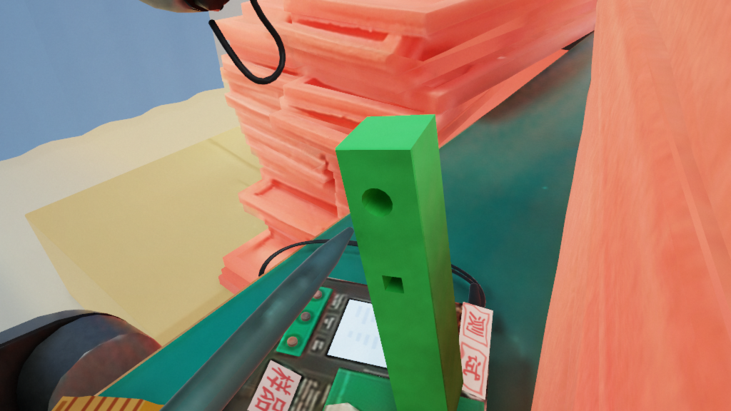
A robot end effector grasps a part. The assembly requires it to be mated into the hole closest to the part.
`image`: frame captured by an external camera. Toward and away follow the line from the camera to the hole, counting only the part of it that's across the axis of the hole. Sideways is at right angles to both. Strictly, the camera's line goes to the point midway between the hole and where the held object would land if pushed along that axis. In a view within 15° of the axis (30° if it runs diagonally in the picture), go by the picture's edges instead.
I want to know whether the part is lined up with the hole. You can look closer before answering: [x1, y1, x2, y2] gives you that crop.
[240, 140, 440, 340]
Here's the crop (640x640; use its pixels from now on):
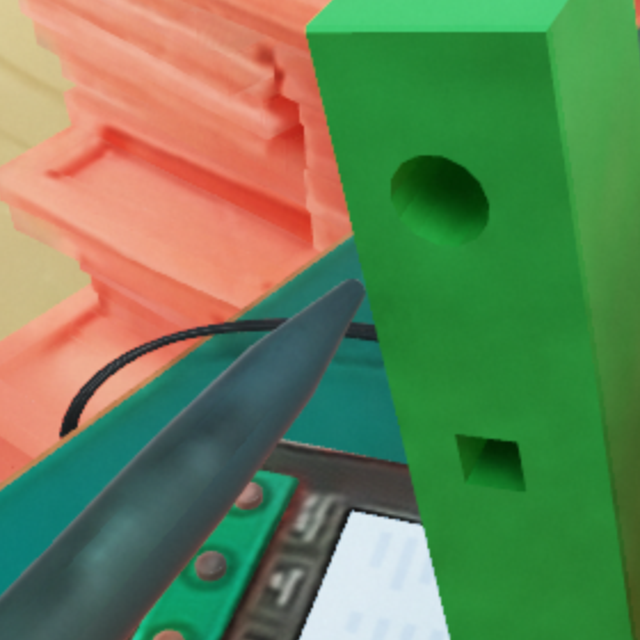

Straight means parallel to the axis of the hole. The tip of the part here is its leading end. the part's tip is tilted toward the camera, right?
no

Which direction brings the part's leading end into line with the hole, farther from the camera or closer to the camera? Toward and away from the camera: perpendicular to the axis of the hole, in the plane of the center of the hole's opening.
closer

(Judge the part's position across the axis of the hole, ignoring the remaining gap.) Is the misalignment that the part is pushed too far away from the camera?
Yes

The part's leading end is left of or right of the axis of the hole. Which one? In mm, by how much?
1 mm left

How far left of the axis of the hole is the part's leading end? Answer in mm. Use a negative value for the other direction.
+1

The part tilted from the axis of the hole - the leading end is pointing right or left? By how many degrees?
4° right
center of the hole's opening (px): (439, 201)
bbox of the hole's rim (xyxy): [390, 155, 489, 245]
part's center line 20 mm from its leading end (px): (225, 436)
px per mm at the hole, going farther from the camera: 10.0
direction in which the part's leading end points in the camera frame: [0.40, -0.44, 0.81]
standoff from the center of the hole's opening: 7 mm
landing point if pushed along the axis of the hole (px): (390, 238)
